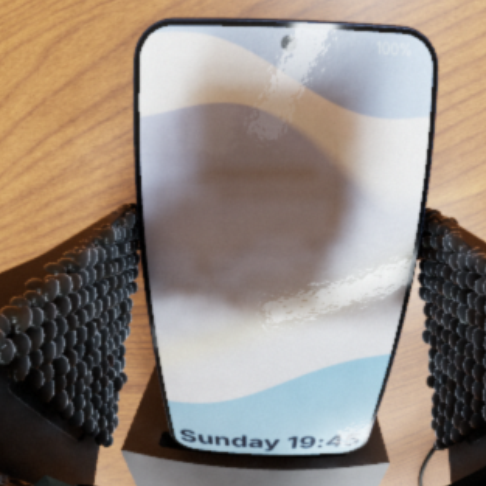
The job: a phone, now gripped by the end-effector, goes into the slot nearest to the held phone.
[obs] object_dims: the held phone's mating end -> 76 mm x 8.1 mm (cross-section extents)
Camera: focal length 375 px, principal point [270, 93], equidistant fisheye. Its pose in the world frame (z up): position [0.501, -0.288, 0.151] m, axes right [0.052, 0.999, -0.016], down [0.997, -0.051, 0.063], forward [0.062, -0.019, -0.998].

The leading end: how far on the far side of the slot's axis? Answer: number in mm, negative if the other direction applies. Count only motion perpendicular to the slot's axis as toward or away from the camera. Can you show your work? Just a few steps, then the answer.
Leading end at [269, 449], slot at [252, 449]
Gap along the axis ≈ 4.0 mm
Pushed straight in, it lands at [268, 453]
Its miss has a component of 3.9 px towards the camera
Scale that way ≈ 1.81 px/mm
Offset = 3.9 / 1.81 = 2.2 mm
Final answer: -2.2
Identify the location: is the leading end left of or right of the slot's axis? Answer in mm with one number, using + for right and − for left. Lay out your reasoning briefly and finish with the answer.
Leading end at [269, 449], slot at [252, 449]
Gap along the axis ≈ 4.0 mm
Pushed straight in, it lands at [268, 453]
Its miss has a component of 16.3 px right
Scale that way ≈ 2.49 px/mm
Offset = 16.3 / 2.49 = 6.5 mm
Final answer: +6.5
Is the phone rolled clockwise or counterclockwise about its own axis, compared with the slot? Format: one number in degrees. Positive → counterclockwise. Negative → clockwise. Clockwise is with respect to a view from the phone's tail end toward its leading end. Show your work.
Across its leading end, its midline runs from [186, 442] to [351, 446]
Matched to the slot, that would run from [186, 442] to [351, 446]
So it's rolled about 0°
Final answer: 0
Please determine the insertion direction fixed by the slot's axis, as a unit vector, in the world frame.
[1.00, -0.08, 0.00]
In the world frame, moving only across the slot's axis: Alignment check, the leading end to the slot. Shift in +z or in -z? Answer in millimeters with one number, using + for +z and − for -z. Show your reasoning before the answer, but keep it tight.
Move right ≈ -6.6 mm, along [0.08, 1.00, -0.01]
Move away from the camera ≈ 2.1 mm, along [0.00, -0.01, -1.00]
z: -6.6 × -0.01 + 2.1 × -1.0 = -2.0 mm
Final answer: -2.0
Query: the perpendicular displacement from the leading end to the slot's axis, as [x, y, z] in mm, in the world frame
[-0.6, -6.6, -2.1]
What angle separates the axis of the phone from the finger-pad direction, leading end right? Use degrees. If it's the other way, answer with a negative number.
0
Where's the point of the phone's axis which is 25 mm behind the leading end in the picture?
[271, 416]
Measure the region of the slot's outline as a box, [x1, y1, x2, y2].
[158, 431, 347, 455]
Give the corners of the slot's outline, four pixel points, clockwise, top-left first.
[162, 431], [345, 440], [347, 455], [158, 446]
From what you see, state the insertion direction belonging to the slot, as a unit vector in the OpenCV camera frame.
[-0.03, 1.00, 0.06]
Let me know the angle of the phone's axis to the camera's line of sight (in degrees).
32
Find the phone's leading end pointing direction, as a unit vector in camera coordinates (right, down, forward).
[-0.03, 1.00, 0.07]
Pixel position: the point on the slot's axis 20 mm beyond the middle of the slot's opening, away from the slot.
[252, 424]
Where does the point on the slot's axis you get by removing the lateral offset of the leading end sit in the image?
[252, 444]
